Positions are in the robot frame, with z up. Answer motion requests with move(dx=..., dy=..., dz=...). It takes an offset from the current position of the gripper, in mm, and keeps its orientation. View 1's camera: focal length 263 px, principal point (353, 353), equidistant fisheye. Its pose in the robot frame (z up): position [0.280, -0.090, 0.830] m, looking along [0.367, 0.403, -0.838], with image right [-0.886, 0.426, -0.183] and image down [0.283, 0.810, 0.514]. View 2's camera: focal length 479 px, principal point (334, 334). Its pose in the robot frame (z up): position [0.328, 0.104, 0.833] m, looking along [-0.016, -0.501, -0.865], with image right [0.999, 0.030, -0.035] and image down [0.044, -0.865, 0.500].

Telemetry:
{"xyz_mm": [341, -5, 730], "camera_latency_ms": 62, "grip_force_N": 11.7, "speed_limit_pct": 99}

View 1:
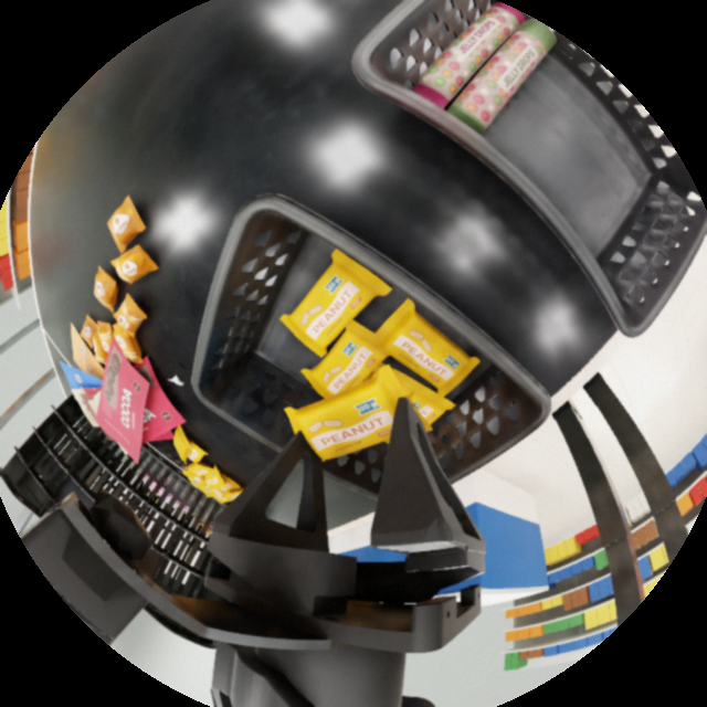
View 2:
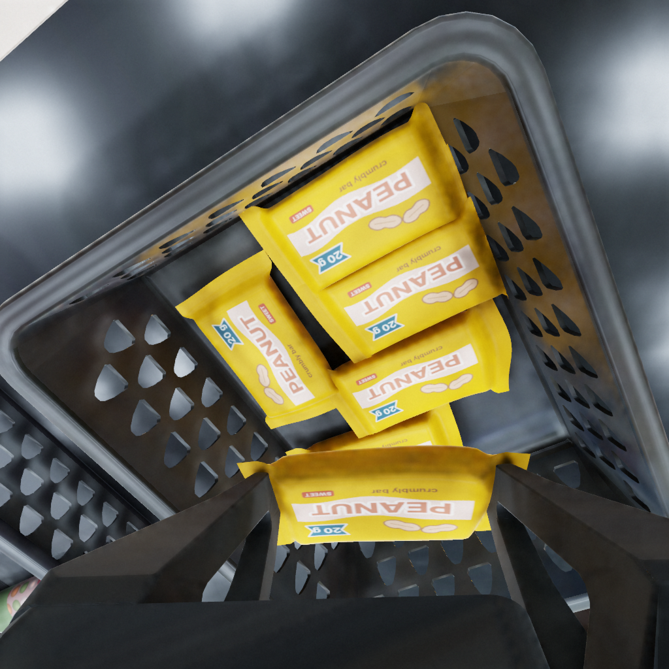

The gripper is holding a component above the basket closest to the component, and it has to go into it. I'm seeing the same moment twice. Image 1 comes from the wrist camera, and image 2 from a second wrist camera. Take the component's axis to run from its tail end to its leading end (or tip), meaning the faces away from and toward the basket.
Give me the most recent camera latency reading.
62 ms
